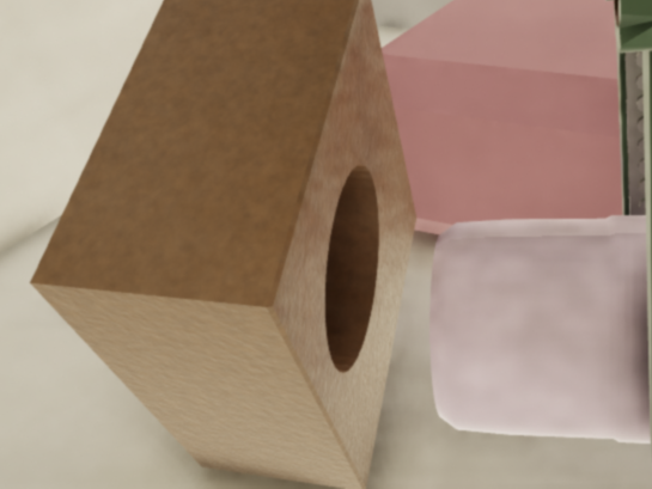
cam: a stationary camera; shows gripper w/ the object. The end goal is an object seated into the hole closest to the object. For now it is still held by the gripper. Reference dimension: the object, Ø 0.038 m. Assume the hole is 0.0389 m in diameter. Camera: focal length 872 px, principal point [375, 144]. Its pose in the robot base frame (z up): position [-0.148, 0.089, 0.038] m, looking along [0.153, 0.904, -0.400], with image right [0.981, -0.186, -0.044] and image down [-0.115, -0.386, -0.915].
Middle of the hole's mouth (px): [354, 267]
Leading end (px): [442, 323]
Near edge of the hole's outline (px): [327, 261]
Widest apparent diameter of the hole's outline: 208 px
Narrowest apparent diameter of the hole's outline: 51 px
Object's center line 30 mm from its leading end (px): [614, 326]
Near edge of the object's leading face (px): [428, 325]
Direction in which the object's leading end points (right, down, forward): [-0.98, 0.03, 0.20]
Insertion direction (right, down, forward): [-0.97, -0.05, 0.23]
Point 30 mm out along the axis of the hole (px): [514, 281]
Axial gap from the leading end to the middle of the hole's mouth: 18 mm
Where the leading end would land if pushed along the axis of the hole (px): [346, 313]
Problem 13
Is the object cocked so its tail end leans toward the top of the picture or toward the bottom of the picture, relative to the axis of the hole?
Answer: Up
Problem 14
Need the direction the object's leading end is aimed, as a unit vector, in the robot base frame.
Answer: [-0.94, 0.35, -0.06]
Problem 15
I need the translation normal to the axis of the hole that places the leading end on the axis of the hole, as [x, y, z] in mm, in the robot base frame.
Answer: [3.0, 6.7, 5.5]
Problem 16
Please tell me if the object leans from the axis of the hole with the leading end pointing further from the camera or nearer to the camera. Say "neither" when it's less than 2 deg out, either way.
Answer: neither
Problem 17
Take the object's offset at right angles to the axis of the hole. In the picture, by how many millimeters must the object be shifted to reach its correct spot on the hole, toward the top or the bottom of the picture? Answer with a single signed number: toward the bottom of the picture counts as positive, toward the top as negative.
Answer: -9 mm
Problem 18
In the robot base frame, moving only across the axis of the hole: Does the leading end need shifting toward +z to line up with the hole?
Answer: Yes
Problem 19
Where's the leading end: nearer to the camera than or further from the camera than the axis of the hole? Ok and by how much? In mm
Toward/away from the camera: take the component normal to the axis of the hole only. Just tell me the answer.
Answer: Nearer, 3 mm
